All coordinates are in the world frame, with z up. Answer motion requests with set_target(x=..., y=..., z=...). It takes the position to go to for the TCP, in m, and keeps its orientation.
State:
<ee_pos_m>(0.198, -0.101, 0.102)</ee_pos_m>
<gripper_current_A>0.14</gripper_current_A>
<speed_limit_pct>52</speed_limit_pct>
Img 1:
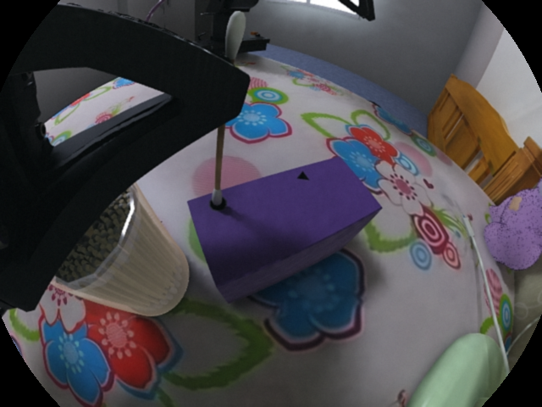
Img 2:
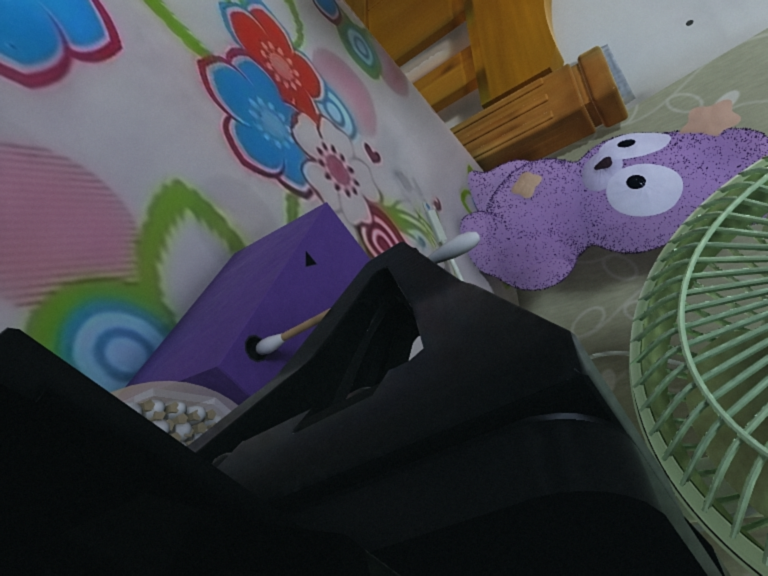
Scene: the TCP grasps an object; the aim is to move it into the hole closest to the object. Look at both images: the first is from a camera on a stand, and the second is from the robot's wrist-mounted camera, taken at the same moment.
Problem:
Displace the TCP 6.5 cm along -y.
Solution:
set_target(x=0.198, y=-0.166, z=0.102)

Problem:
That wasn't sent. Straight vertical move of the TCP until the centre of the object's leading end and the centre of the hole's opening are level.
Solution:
set_target(x=0.198, y=-0.101, z=0.101)
